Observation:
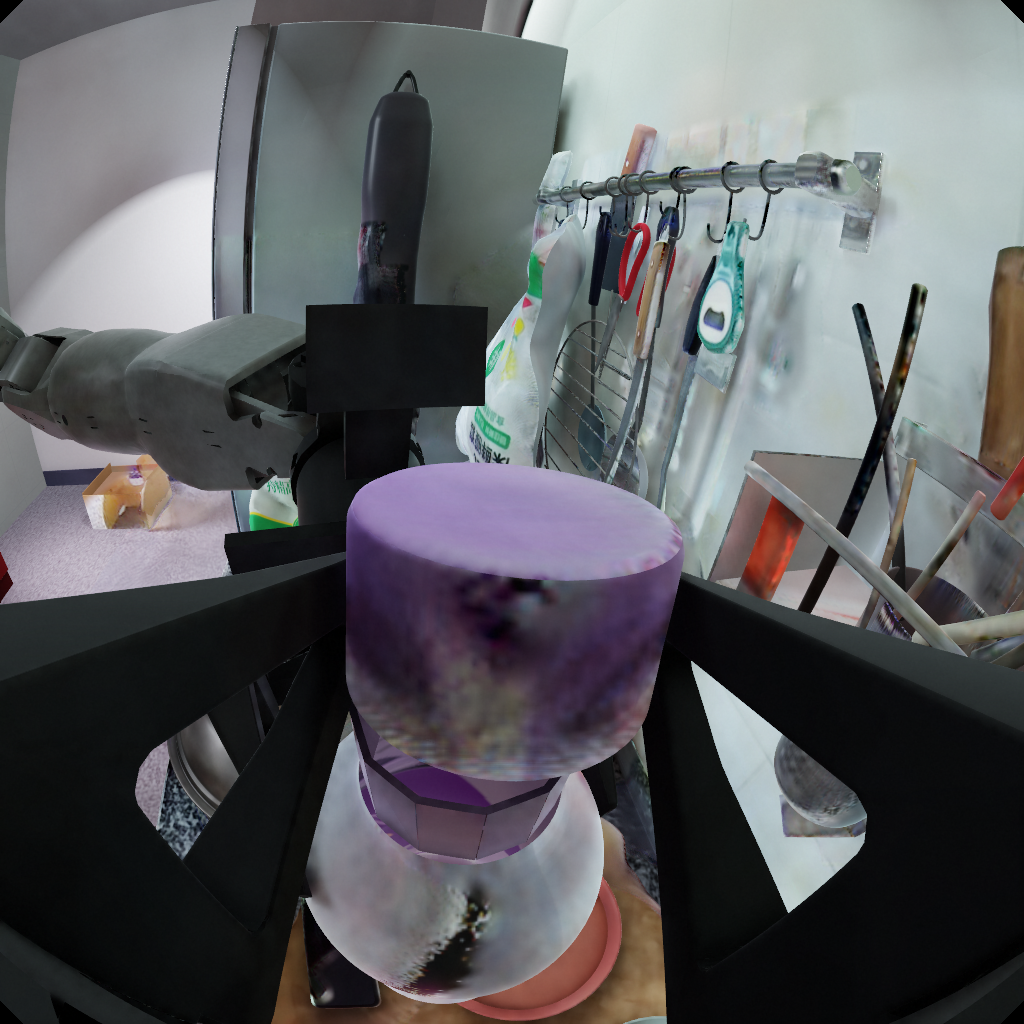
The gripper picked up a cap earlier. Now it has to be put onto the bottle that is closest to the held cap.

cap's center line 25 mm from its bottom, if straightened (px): (521, 540)
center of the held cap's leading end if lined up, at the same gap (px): (474, 663)
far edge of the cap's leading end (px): (508, 596)
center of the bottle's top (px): (469, 706)

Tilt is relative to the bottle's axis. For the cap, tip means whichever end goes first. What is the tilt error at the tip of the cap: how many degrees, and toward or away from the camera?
13° toward the camera

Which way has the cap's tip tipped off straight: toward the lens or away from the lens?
Toward the lens, by 13°.

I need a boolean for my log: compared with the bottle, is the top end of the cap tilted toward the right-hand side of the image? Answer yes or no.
no

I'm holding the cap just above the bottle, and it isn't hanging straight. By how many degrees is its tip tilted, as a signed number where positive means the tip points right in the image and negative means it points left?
2°
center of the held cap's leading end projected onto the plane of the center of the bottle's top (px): (492, 710)
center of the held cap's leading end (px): (500, 667)
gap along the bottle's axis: 1.23 cm
